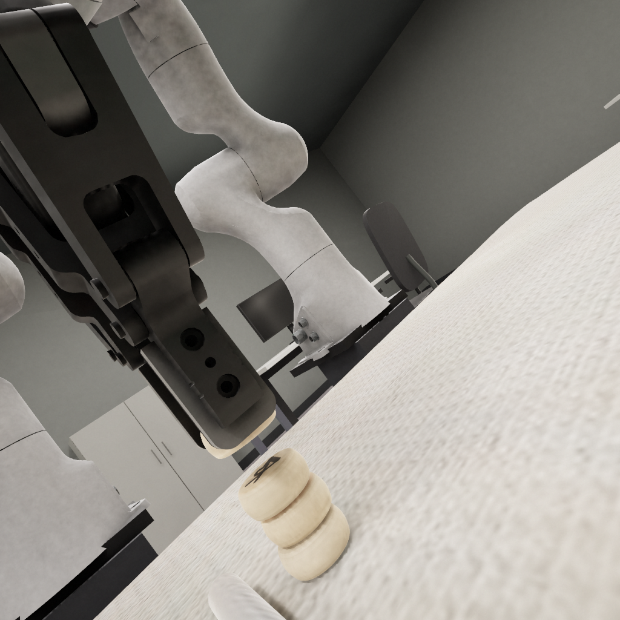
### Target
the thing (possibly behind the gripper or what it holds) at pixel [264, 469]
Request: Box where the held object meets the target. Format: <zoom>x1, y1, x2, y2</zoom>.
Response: <zoom>210, 360, 360, 510</zoom>
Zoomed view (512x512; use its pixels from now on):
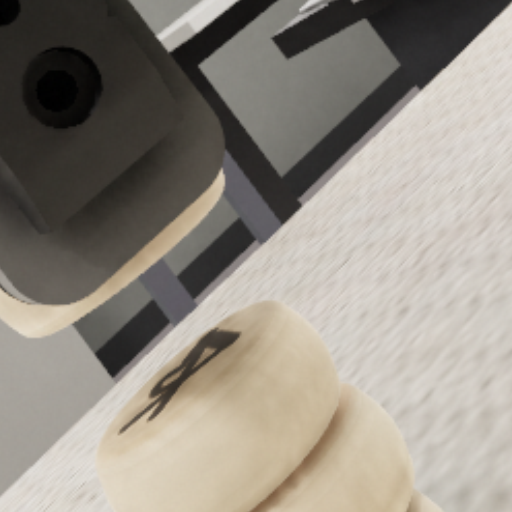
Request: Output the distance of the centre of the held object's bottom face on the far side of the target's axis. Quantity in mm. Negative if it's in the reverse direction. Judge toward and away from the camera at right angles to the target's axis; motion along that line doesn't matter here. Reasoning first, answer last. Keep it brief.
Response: Lower end at (132, 261), target at (184, 373)
Gap along the axis ≈ 12.6 mm
Pushed straight on, it lands at (210, 367)
Its miss has a component of 12.2 px to the near side
Scale that way ≈ 2.22 px/mm
Offset = 12.2 / 2.22 = 5.5 mm
Answer: -5.5
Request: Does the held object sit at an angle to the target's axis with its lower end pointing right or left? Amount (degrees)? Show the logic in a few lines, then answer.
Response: Lower end at (132, 261)
10 mm back along its center line: (71, 177)
If it were straight, that would be at (69, 178)
The difference has a component of 2.1 px right
At about 10.85 px/mm, that's 2.1 / 10.85 = 0.2 mm
Its back end leans asin(0.2 / 10) = 1° that way, so its lower end points left
Answer: 1° left
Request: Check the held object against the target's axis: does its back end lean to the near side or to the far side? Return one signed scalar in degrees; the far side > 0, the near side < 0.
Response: 0
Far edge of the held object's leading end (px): (122, 250)
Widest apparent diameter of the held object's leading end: 258 px
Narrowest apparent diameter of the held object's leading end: 34 px
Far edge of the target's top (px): (171, 354)
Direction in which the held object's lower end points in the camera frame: [0.59, 0.81, -0.02]
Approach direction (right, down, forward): [0.60, 0.80, -0.02]
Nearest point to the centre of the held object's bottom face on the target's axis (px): (108, 271)
